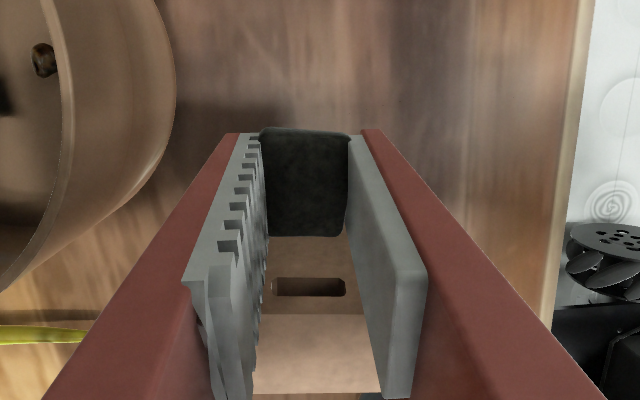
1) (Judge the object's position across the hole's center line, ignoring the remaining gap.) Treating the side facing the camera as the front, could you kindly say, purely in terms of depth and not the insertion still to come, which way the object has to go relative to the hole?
Toward the back

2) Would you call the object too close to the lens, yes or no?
Yes

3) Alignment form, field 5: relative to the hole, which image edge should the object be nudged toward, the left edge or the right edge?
Right edge

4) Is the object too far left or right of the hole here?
left

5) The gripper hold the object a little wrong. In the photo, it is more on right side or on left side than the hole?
Left side
